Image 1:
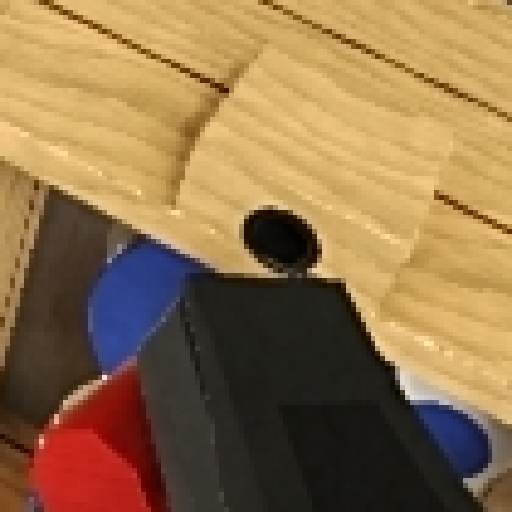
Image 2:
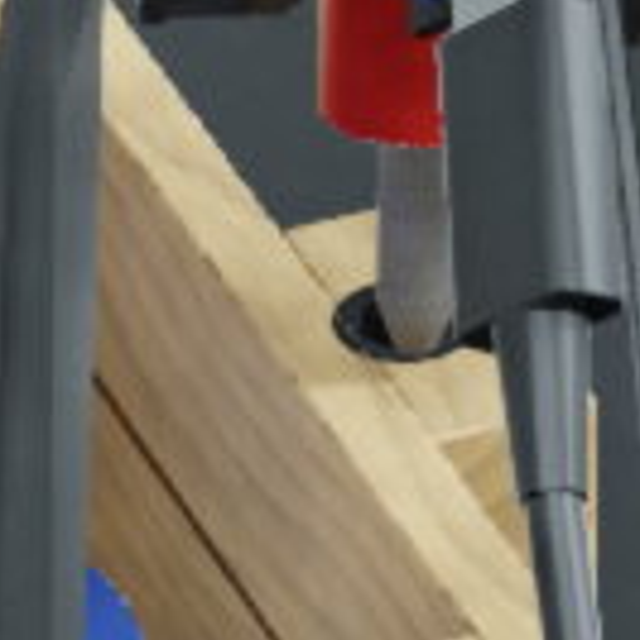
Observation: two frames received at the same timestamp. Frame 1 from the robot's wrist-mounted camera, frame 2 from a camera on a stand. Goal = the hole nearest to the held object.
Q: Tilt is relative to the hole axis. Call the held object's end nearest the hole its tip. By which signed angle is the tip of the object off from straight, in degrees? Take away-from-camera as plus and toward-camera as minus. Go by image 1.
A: +7.4°

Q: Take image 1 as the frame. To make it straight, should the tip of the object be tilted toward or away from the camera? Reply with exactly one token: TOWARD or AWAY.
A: TOWARD

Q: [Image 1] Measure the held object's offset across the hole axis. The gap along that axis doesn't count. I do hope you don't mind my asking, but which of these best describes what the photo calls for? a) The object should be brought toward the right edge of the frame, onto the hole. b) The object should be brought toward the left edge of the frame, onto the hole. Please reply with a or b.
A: b

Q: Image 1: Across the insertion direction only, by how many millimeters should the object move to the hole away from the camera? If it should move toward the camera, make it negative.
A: -1.6 mm

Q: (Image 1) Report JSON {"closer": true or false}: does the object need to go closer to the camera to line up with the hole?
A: {"closer": true}

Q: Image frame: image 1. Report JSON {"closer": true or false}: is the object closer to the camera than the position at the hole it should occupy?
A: {"closer": false}

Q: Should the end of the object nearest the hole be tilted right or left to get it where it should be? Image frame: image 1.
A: left

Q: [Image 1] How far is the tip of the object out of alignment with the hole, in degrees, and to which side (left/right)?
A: 13.5 degrees, right

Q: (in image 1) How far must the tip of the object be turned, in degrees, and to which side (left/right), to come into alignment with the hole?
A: 13.5 degrees, left
